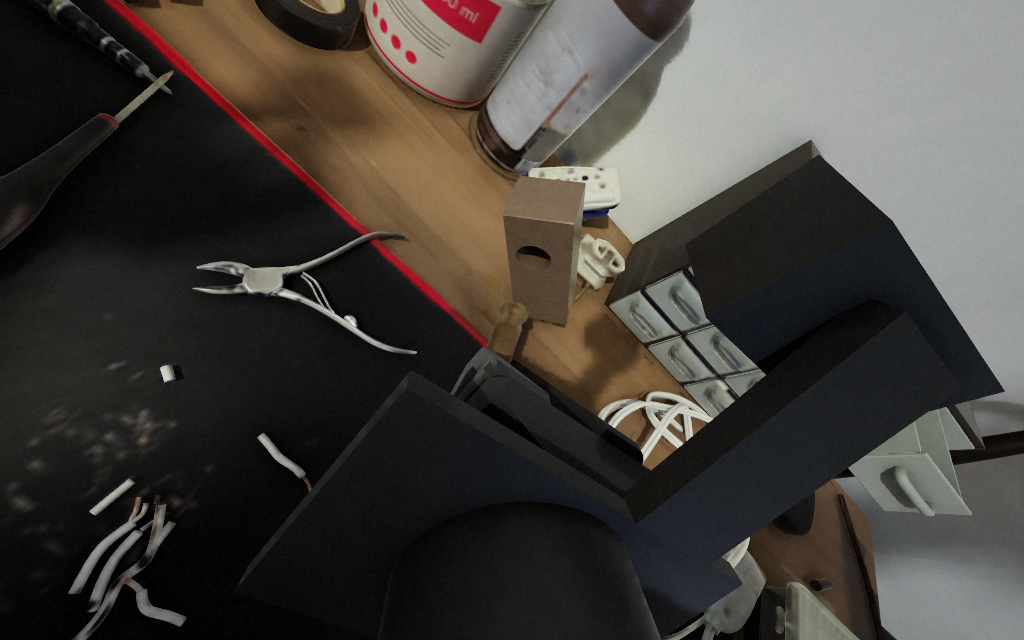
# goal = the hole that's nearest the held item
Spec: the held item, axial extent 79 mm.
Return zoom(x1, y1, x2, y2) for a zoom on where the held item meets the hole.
zoom(430, 200, 610, 380)
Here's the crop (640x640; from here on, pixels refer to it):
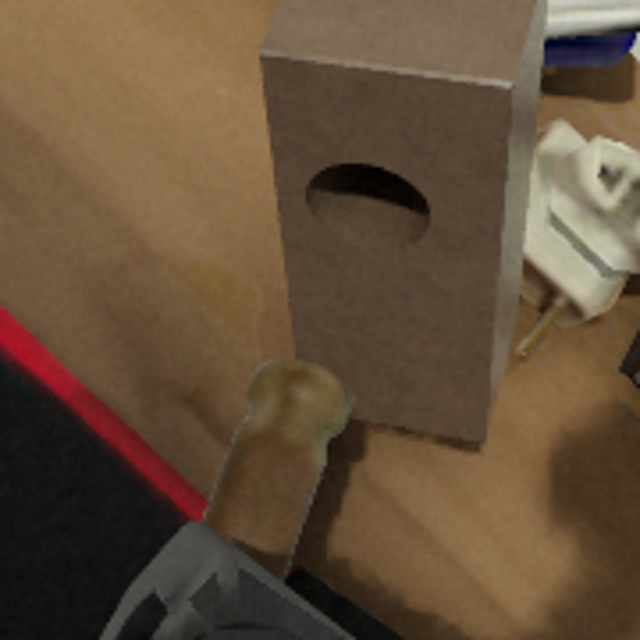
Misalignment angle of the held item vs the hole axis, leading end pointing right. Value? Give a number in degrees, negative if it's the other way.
0
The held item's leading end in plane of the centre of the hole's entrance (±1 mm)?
No
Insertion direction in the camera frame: [0.27, -0.80, 0.53]
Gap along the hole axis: 0.034 m
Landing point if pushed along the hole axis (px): (362, 217)
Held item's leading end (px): (305, 383)
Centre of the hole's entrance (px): (367, 207)
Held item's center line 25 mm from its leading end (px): (257, 525)
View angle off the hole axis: 48 degrees
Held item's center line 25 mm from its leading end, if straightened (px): (256, 526)
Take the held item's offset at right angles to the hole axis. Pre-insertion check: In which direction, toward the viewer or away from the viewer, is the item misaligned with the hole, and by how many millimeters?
Away from the viewer, 3 mm
